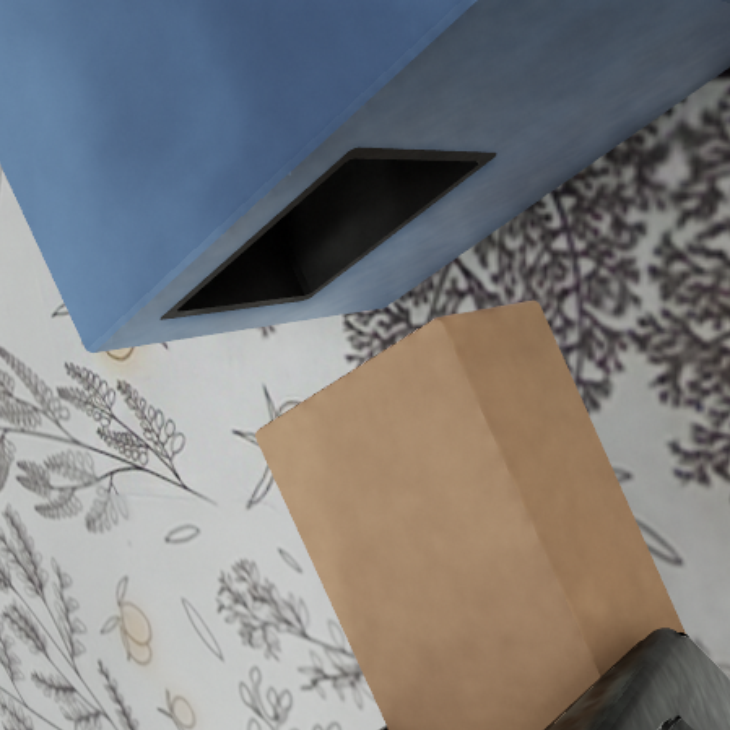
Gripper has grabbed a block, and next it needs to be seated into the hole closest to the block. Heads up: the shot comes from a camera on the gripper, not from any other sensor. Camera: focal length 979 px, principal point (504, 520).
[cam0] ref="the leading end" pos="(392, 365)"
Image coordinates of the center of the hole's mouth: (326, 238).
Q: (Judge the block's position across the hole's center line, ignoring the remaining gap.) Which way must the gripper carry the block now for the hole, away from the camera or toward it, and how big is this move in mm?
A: Away from the camera, 12.4 mm.
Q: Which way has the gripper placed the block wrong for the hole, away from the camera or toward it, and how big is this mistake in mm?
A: Toward the camera, 12.4 mm.
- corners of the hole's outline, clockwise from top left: (174, 312), (350, 158), (482, 161), (309, 294)
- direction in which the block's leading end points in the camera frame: [-0.41, -0.91, -0.03]
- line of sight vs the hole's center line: 72.5°
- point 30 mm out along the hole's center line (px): (447, 504)
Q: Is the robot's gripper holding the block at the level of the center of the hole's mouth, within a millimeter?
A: no
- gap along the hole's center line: 16.8 mm
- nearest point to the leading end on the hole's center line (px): (394, 387)
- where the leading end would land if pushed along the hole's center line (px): (314, 195)
